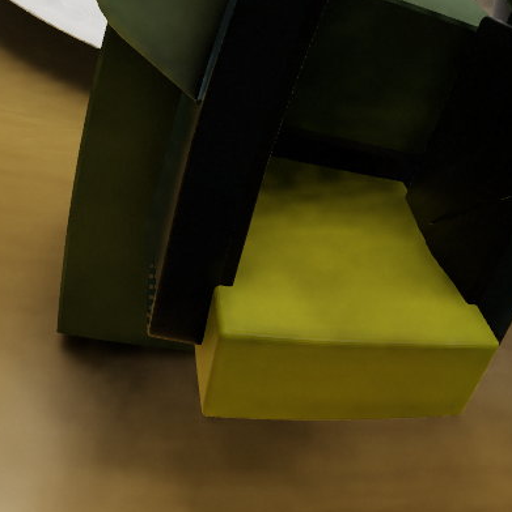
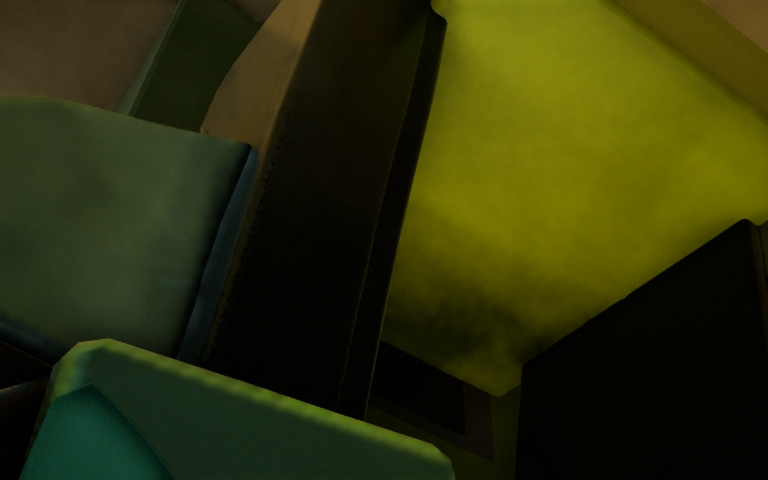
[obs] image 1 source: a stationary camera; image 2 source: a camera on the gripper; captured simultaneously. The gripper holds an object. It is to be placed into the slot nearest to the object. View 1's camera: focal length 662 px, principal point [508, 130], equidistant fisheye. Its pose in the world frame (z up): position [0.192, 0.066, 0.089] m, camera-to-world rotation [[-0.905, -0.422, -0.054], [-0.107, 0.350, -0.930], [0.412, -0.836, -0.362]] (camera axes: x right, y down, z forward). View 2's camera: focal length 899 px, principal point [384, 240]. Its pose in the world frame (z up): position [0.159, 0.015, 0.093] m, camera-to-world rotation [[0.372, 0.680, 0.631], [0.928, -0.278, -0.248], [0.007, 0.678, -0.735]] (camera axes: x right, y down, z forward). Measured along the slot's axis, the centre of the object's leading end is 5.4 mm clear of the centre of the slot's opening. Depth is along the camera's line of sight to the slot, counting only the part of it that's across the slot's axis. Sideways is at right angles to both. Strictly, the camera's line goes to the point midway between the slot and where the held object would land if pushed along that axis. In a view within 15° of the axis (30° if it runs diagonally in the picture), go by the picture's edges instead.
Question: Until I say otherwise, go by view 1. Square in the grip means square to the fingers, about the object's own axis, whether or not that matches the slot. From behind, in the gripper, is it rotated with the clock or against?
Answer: against
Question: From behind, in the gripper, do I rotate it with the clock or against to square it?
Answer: with
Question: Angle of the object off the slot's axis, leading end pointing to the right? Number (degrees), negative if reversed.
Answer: -1
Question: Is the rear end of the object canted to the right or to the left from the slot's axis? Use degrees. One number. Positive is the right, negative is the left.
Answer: 1
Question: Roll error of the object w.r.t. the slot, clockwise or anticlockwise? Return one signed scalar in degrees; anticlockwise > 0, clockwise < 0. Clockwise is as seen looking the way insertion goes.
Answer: 1
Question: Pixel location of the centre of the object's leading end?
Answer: [297, 197]
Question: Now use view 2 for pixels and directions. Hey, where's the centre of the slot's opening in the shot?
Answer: [331, 315]
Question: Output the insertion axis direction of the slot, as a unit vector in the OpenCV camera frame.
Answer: [-0.58, 0.60, 0.55]
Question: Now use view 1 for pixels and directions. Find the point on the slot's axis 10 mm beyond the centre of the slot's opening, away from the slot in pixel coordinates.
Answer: [303, 221]
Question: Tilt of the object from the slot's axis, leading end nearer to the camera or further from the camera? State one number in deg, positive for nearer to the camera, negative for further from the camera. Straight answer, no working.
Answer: -4
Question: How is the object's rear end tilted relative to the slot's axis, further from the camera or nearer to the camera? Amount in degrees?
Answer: 4 deg nearer
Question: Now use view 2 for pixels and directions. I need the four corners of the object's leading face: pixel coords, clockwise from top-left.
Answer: [236, 159], [493, 304], [496, 403], [209, 257]
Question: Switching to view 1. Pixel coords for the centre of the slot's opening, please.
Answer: [291, 176]
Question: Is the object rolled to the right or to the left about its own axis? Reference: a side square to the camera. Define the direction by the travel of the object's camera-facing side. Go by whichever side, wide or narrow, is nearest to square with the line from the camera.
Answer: Right
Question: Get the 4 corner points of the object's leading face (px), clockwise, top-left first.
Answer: [205, 140], [404, 180], [377, 244], [186, 214]
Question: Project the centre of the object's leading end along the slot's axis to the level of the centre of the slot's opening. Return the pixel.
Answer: [291, 173]
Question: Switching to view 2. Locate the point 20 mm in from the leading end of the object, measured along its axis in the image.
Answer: [533, 135]
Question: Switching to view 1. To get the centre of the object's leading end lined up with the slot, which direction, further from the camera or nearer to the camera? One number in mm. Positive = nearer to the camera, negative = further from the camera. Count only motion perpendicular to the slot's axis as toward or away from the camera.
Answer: -0.4
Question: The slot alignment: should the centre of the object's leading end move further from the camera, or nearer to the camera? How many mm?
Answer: 0.4 mm further
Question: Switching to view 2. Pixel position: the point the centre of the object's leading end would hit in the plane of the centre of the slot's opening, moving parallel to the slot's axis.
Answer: [333, 319]
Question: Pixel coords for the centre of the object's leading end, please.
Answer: [368, 283]
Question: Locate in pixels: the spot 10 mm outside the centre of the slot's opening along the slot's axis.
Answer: [398, 246]
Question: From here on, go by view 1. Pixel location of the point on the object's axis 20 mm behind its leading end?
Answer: [329, 298]
